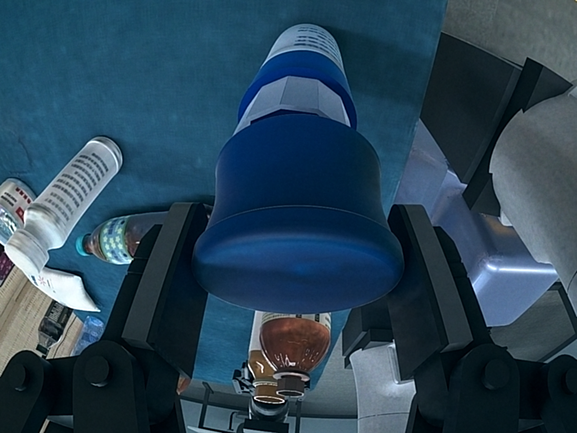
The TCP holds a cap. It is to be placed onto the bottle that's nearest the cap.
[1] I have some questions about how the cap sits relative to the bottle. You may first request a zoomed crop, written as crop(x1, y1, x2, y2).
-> crop(170, 80, 440, 350)
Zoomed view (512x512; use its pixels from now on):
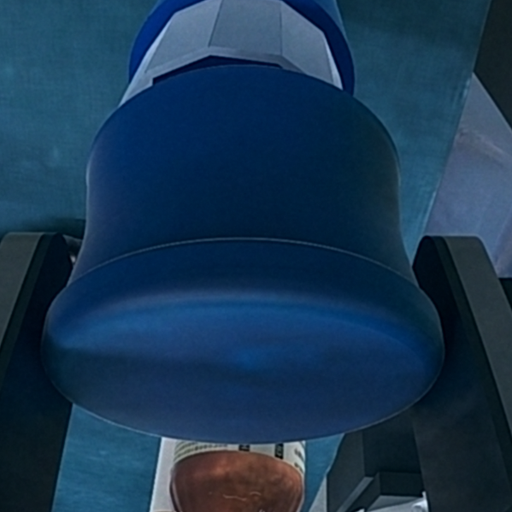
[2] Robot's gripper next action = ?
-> Tilt the cap's back end 4° to the left and 13° nearer to the camera, pivoting on its leading end. Move the cap 2.5 mm to the left. Then guide it straight on.
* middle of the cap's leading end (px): (243,189)
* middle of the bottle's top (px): (230,162)
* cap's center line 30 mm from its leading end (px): (242,379)
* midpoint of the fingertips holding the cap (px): (242,306)
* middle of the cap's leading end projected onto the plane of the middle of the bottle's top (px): (245,164)
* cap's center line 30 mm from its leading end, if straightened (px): (228,349)
